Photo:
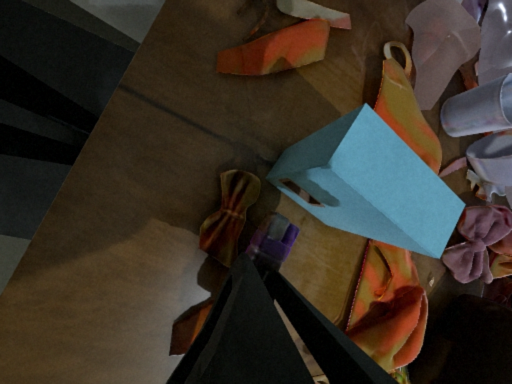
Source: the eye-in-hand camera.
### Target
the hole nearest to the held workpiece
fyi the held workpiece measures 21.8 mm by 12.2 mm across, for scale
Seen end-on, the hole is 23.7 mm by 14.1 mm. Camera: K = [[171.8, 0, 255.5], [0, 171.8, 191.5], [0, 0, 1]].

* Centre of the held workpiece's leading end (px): (284, 217)
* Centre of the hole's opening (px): (300, 193)
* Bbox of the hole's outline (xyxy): [281, 180, 322, 205]
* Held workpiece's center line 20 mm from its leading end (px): (269, 247)
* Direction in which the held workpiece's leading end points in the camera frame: [0.49, -0.86, 0.14]
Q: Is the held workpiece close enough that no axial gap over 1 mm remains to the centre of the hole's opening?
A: No
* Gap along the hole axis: 17 mm
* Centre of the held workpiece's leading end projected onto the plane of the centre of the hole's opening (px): (299, 194)
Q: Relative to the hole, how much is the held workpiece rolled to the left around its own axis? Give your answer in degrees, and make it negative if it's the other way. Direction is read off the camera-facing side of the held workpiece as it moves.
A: -12
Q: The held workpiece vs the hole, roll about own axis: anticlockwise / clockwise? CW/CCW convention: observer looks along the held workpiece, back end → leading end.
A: Clockwise
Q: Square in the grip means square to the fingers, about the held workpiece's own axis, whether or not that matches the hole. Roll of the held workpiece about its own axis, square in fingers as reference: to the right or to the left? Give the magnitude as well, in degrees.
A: Right, 11°
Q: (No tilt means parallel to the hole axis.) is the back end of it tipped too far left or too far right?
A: right
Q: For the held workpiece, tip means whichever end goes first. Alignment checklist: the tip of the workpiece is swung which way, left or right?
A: left
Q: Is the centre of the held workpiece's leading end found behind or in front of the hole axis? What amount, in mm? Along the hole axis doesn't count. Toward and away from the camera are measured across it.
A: Hard to tell from this view: probably between 3 mm in front and 7 mm behind. A closer look or another angle would help.
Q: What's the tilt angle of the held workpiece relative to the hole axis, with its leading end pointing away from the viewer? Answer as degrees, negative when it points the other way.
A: -1
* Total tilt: 4°
